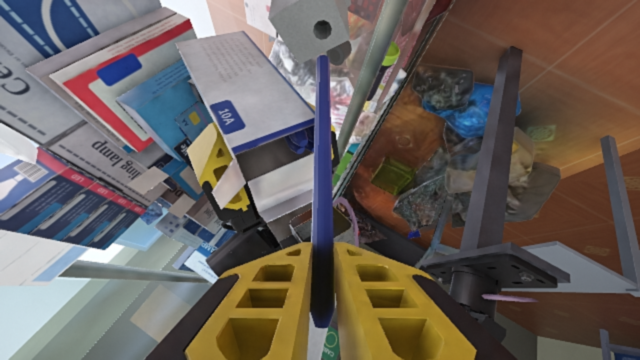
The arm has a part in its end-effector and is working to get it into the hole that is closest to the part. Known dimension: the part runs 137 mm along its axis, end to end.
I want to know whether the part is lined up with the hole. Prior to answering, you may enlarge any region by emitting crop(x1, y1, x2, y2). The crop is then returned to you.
crop(260, 0, 370, 110)
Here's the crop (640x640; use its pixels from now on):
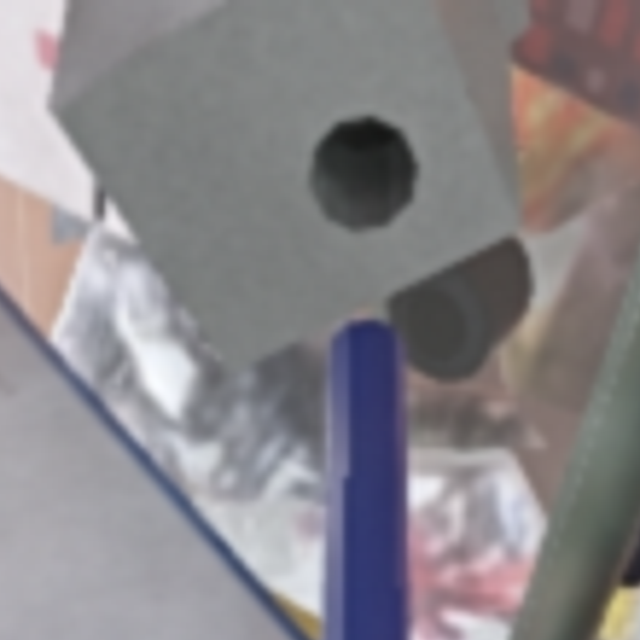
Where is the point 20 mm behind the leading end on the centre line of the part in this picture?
(366, 510)
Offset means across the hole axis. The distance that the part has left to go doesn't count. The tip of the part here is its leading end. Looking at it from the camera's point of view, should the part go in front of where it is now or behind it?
front
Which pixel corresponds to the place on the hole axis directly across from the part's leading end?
(362, 280)
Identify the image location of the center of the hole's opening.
(363, 176)
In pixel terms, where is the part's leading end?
(366, 352)
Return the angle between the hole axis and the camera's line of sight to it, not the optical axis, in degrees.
30.2
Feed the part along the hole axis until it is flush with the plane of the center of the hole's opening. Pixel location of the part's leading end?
(367, 249)
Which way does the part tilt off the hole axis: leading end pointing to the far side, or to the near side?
Near side
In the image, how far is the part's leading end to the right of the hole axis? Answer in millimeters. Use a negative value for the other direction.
0.5
